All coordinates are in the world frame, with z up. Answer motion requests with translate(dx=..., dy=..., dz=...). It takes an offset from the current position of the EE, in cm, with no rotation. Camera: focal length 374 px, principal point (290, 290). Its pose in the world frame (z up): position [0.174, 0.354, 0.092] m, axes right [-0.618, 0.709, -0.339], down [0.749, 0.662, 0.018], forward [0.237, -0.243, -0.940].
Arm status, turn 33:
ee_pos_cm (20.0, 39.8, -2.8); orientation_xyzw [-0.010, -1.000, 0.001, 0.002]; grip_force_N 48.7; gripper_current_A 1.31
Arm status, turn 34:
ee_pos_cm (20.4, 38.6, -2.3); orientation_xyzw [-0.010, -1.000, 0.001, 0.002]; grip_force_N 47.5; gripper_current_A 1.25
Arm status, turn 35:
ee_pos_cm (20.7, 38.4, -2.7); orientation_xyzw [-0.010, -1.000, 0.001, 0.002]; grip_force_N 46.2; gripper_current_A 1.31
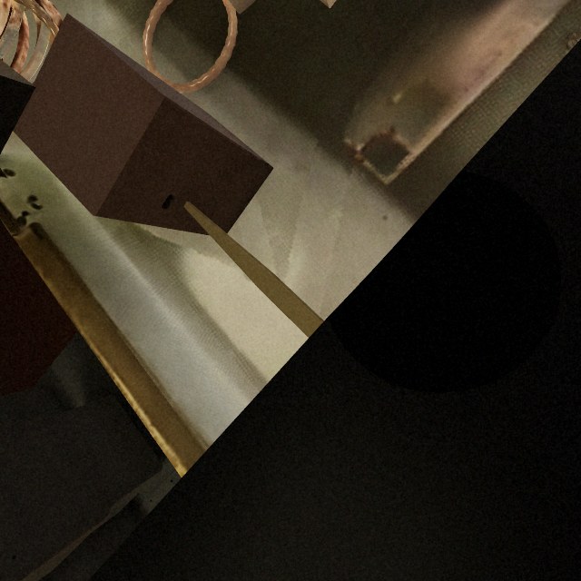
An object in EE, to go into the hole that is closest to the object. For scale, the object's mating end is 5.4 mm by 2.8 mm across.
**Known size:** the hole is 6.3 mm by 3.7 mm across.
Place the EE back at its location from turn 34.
translate(dx=-0.3, dy=0.2, dz=0.4)

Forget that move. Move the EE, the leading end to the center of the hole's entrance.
translate(dx=0.5, dy=-0.8, dz=-0.2)
